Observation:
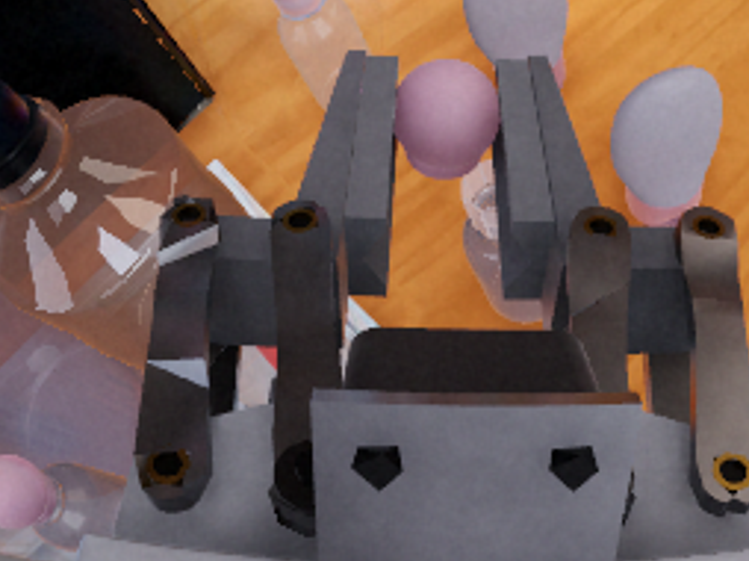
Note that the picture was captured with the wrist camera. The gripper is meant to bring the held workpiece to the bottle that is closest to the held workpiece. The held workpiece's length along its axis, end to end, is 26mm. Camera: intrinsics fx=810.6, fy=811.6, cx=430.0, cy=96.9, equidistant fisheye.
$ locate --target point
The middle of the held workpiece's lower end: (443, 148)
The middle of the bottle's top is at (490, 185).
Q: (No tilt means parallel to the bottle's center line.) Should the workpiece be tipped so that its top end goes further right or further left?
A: left
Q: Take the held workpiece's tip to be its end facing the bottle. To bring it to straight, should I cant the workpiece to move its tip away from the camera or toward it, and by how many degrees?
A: Tip away from the camera, 3.8°
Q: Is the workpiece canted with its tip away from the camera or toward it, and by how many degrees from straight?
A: Tip toward the camera, 3.8°
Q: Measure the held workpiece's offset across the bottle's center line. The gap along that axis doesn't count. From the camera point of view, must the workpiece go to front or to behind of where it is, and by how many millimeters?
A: To behind, 8.9 mm
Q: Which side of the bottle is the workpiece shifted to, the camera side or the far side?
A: The camera side, 8.9 mm.
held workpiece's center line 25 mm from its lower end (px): (448, 78)
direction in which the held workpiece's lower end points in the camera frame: [-0.03, 0.66, 0.75]
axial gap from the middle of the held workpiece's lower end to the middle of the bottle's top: 43.2 mm
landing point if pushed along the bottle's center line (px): (475, 219)
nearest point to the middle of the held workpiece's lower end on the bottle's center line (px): (462, 108)
